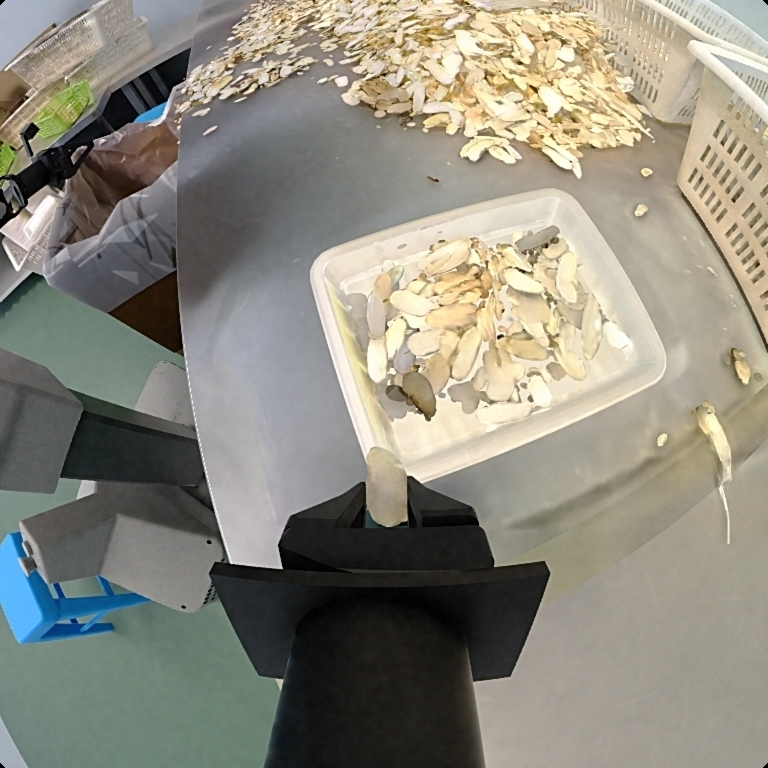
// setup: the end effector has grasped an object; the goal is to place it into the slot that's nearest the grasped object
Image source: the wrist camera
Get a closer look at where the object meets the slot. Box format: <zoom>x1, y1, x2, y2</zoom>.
<zoom>320, 400, 470, 550</zoom>
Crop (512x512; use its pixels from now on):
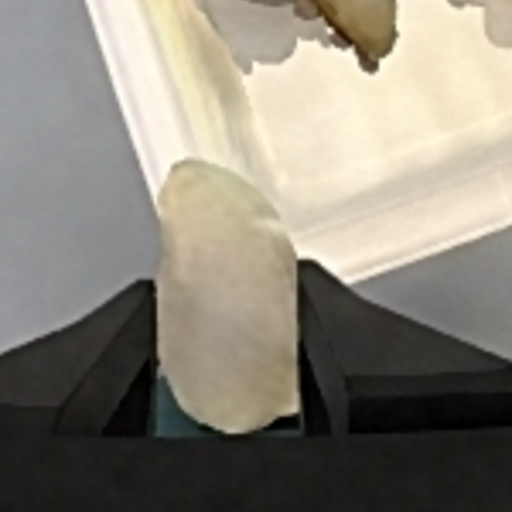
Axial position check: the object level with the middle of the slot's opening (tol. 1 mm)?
yes
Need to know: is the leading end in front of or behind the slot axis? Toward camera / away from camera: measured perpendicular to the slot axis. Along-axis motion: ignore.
in front
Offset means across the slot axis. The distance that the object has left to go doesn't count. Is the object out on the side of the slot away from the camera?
No
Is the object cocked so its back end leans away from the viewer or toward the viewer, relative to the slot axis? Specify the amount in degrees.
9° away
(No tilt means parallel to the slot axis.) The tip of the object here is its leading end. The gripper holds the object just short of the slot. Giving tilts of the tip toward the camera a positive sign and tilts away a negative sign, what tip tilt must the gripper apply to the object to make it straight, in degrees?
-9°
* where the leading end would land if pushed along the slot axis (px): [247, 436]
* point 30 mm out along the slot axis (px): [250, 270]
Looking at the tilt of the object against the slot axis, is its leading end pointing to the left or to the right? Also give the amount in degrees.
2° left
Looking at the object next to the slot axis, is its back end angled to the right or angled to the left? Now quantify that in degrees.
2° right
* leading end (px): [246, 432]
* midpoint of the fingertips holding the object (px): [226, 303]
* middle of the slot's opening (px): [277, 422]
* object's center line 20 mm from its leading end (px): [229, 323]
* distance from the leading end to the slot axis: 5.9 mm
